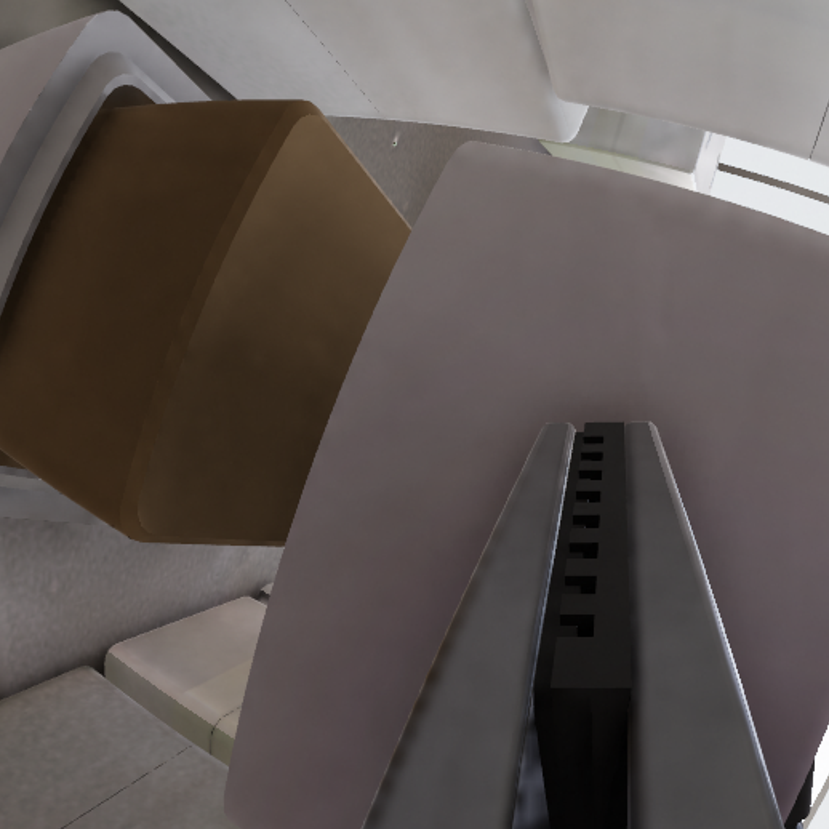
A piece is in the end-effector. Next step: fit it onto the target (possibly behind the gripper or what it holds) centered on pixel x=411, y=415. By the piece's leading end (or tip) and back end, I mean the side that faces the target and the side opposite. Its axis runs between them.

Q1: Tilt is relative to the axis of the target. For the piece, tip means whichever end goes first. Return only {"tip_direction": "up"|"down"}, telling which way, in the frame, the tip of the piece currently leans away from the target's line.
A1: {"tip_direction": "up"}
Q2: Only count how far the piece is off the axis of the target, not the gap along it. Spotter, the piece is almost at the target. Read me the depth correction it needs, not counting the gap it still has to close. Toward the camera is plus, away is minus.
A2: +20.4 mm
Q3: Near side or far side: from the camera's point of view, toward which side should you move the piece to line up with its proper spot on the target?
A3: Near side
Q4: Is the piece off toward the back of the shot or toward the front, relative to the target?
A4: Toward the back
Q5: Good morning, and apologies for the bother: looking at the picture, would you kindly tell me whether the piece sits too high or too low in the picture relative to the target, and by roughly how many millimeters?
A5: Too low, by 21.5 mm
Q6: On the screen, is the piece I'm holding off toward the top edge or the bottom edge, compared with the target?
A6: bottom
